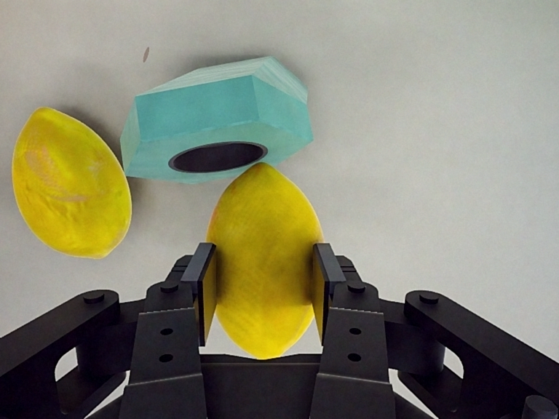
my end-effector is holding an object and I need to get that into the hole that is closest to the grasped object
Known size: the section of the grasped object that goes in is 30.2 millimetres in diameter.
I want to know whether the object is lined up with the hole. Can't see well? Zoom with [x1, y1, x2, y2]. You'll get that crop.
[70, 40, 410, 380]
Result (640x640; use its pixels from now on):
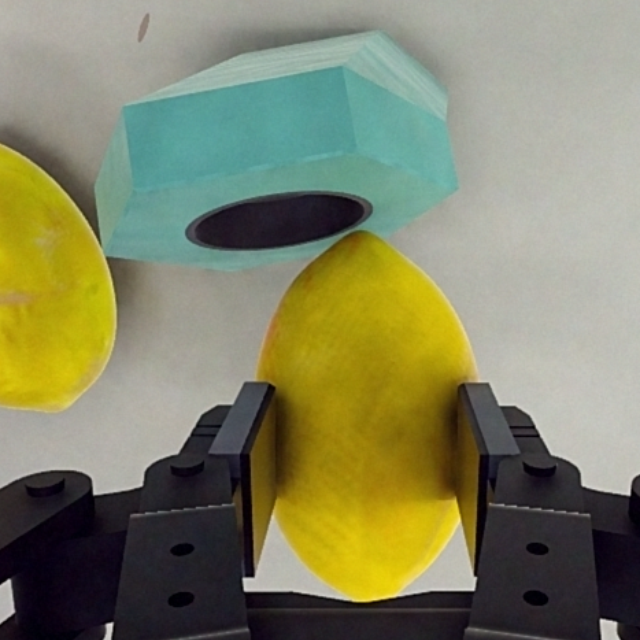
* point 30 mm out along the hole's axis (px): [304, 363]
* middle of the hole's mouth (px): [281, 223]
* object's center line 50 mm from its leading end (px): [368, 460]
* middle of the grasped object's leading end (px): [360, 229]
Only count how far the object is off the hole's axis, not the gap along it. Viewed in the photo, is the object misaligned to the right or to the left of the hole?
Right
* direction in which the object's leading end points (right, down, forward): [-0.03, -1.00, -0.02]
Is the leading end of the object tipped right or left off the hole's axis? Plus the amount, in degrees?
right, 7.8 degrees
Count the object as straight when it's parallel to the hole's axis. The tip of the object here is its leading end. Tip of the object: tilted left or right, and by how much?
Right by 7.8°
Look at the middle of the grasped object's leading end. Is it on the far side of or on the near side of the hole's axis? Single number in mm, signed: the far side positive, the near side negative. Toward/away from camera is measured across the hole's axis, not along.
+2.9
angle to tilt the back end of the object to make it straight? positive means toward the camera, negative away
+10.1°
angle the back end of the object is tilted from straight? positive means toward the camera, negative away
-10.1°
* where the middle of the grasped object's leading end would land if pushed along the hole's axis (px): [357, 215]
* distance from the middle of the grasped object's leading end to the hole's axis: 16.6 mm
